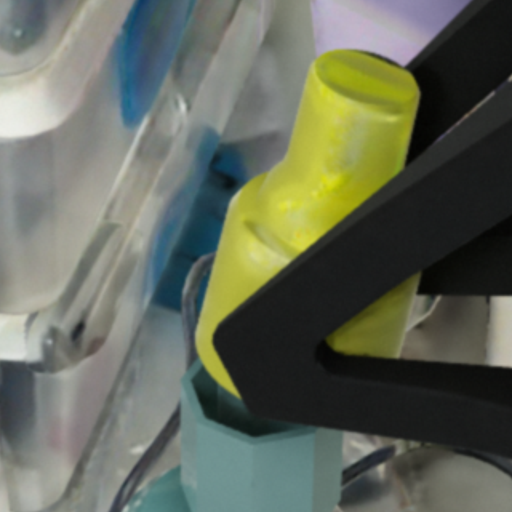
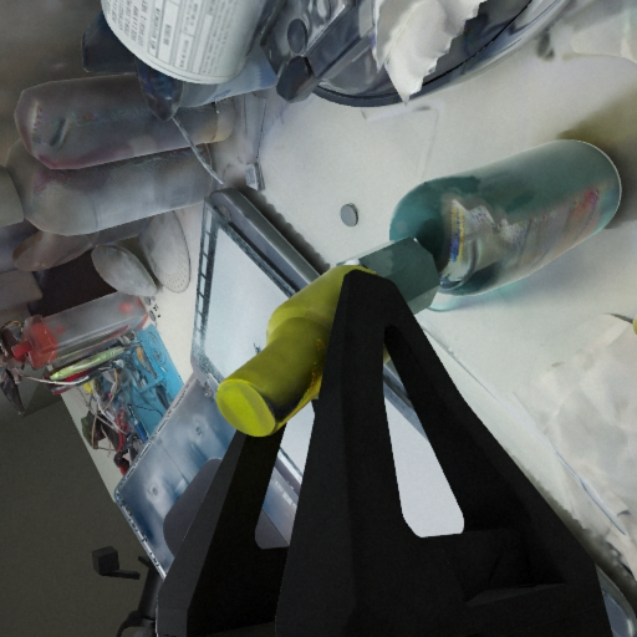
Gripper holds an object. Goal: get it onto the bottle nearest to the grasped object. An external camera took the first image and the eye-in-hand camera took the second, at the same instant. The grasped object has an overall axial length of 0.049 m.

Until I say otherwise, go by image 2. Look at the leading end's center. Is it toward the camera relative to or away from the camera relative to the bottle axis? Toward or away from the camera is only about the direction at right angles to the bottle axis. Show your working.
Image 2: leading end at (361, 311), bottle at (358, 298)
Image 1: leading end at (292, 362), bottle at (262, 386)
Let g be the gap along the axis, d the offset away from image 2's camera, and s the offset downward in image 2
s ≈ 3.7 mm
In image 2 it looks 0.9 mm out along the axis: 0.78 g + 0.63 d - 0.01 s = 0.9
In image 1 it looks 3.6 mm out along the axis: 0.71 g - 0.68 d - 0.18 s = 3.6
Solving: g = 3.4 mm, d = -2.7 mm
Answer: toward

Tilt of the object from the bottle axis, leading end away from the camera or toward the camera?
away

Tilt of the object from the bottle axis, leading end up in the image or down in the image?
up
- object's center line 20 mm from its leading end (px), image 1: (322, 249)
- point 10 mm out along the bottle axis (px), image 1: (263, 336)
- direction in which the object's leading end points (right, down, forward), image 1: [-0.15, 0.79, 0.59]
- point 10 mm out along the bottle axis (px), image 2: (333, 310)
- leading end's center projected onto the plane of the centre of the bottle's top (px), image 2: (370, 307)
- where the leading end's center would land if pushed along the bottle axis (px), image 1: (292, 378)

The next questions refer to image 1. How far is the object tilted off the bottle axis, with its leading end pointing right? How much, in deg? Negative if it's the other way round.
-11

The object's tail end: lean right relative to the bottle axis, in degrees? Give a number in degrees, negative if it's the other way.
11
